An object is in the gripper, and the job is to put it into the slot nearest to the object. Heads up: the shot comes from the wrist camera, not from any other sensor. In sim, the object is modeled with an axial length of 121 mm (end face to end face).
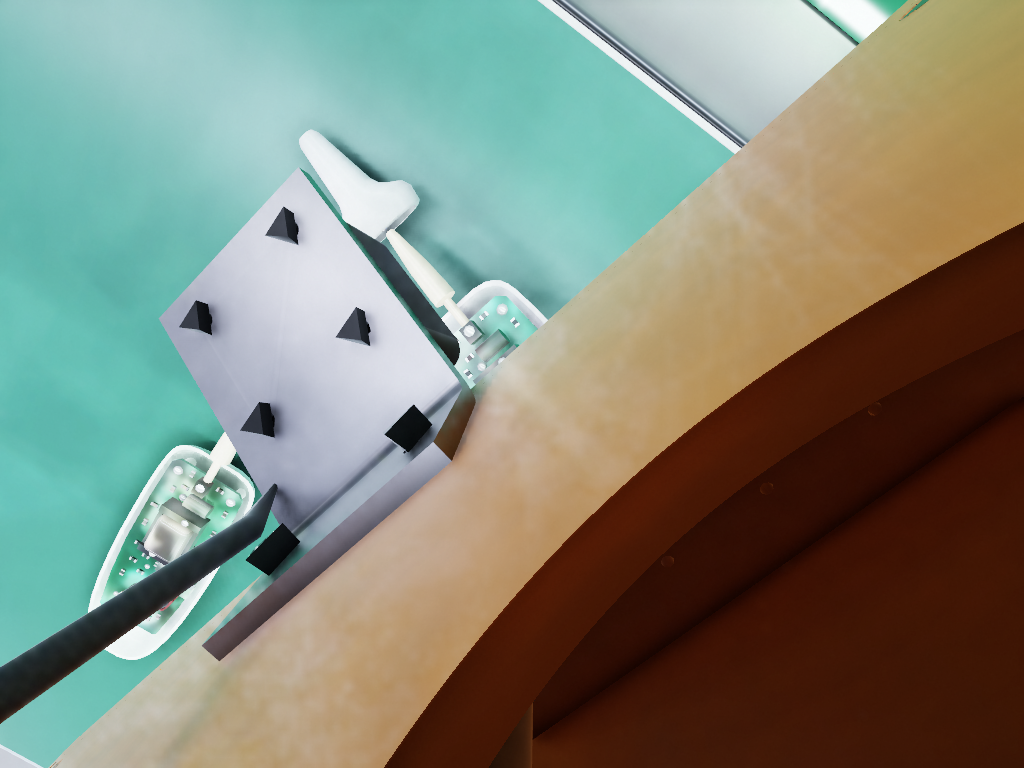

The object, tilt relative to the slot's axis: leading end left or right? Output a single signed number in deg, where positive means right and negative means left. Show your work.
Leading end at (389, 232)
30 mm back along its center line: (458, 314)
If it were straight, that would be at (461, 315)
The difference has a component of 2.3 px left
At about 3.58 px/mm, that's 2.3 / 3.58 = 0.6 mm
Its tail end leans asin(0.6 / 30) = 1° that way, so its leading end points right
=> 1
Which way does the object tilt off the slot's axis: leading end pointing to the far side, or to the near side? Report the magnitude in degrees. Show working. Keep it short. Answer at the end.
If it were straight, the object would be seen about 80° from end-on
It's seen about 67° from end-on
Its tail end leans 80 - 67 = 13° to the near side, so its leading end points to the far side
=> 13° to the far side
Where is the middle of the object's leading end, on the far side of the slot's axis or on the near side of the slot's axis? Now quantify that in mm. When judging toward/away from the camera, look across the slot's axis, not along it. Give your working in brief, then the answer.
Leading end at (389, 232), slot at (388, 230)
Gap along the axis ≈ 2.4 mm
Pushed straight in, it lands at (383, 225)
Its miss has a component of 6.8 px to the near side
Scale that way ≈ 0.68 px/mm
Offset = 6.8 / 0.68 = 10.0 mm
=> 10.0 mm to the near side
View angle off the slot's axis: 80°
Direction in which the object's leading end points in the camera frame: [-0.64, -0.77, 0.07]
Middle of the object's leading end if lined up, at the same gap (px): (394, 236)
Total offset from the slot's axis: 9.9 mm
